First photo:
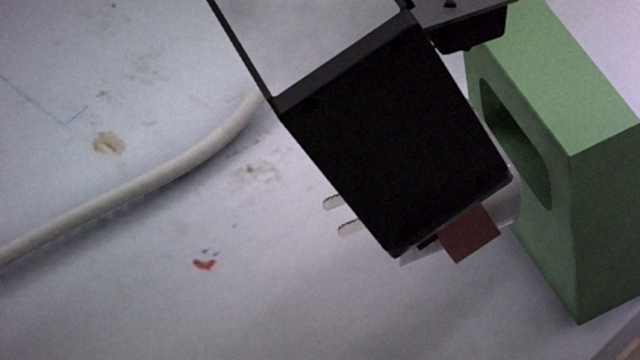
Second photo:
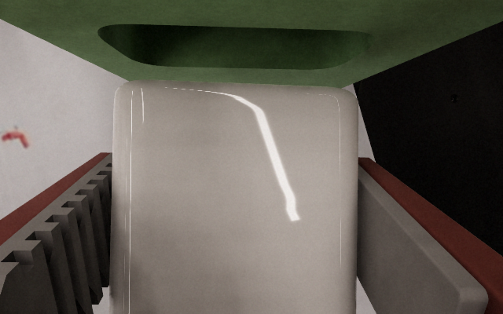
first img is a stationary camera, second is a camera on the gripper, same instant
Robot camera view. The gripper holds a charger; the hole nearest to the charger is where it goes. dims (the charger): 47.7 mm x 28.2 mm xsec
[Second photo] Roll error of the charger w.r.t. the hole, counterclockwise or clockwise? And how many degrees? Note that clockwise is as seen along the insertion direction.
clockwise, 2.2°
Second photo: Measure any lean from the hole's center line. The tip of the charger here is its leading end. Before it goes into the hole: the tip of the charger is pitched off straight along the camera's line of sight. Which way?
Away from the lens
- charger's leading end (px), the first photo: (492, 155)
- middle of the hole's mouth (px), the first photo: (515, 144)
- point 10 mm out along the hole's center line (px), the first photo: (490, 155)
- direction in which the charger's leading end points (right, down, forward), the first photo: [0.91, -0.36, 0.22]
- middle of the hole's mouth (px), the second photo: (239, 52)
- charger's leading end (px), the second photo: (238, 96)
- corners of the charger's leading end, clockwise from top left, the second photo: (103, 73), (370, 84), (322, 110), (144, 104)
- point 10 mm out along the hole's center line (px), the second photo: (238, 99)
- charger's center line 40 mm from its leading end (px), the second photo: (235, 280)
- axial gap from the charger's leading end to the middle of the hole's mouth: 9.1 mm
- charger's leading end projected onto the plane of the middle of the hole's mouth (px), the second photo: (238, 53)
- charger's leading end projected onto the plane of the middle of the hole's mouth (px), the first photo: (515, 145)
